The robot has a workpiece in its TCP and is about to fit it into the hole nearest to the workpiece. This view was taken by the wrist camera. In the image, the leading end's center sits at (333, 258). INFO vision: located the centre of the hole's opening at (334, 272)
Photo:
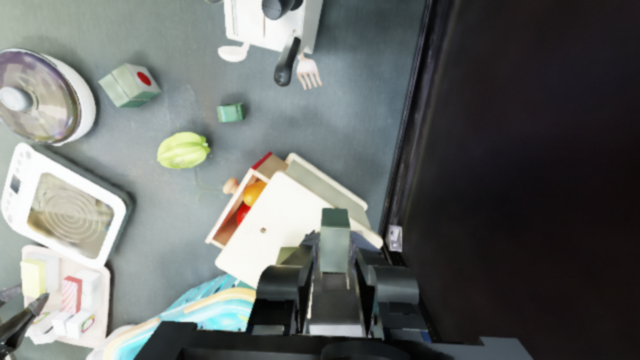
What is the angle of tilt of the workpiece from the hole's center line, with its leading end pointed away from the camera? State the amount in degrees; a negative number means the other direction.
-4

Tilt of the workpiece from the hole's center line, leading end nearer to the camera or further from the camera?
Nearer

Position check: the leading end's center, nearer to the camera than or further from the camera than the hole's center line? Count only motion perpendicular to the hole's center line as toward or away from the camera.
Nearer

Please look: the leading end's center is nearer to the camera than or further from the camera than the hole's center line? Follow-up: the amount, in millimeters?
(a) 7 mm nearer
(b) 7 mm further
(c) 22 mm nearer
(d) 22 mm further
a

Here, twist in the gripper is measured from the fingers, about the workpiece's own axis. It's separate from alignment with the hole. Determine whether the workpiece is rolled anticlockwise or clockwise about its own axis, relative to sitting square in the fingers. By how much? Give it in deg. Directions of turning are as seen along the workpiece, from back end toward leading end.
1 degree clockwise
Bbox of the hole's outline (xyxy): [320, 258, 349, 289]
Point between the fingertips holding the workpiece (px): (334, 236)
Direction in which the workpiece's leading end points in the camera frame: [-0.02, 0.97, 0.25]
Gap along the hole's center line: 19 mm
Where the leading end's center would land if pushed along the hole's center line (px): (333, 278)
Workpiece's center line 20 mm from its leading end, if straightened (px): (332, 237)
